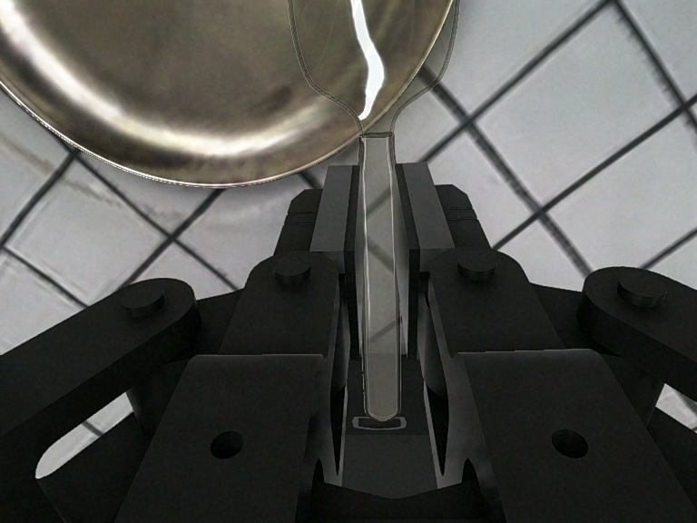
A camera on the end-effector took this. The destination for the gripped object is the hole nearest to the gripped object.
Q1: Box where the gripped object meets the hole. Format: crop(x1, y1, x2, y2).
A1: crop(290, 340, 460, 510)
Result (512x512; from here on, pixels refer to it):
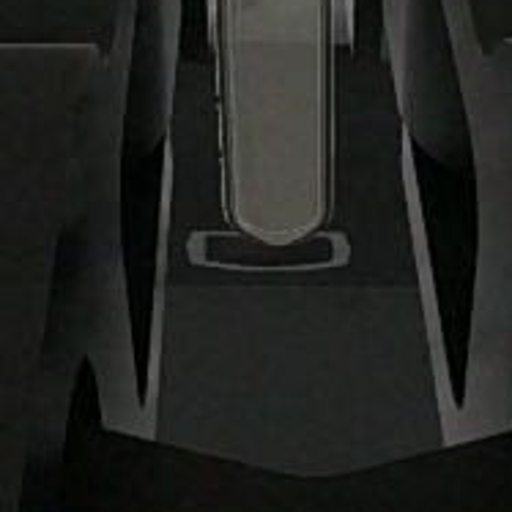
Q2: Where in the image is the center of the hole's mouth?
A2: [268, 250]
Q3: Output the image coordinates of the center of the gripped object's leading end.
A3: [279, 244]
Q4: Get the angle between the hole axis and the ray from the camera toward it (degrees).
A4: 46°
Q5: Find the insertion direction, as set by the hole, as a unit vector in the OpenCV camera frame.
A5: [0.03, 0.90, 0.43]
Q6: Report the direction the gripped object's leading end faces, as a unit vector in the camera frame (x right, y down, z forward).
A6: [0.06, 0.86, 0.50]
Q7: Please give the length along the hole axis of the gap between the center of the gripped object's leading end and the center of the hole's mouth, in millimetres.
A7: 4.6 mm
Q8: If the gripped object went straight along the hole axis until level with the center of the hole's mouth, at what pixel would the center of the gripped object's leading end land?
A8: [279, 279]
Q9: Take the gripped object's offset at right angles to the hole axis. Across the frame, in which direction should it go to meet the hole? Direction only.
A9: left
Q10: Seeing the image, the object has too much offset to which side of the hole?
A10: The right
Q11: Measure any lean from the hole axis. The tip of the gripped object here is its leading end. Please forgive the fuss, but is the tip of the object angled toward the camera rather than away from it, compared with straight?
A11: No
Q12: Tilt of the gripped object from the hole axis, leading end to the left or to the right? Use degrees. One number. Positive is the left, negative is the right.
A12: -1
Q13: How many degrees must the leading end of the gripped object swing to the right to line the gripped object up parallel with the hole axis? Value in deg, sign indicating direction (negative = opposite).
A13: -1
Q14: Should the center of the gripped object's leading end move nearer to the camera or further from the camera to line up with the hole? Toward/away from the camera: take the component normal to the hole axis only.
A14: Further
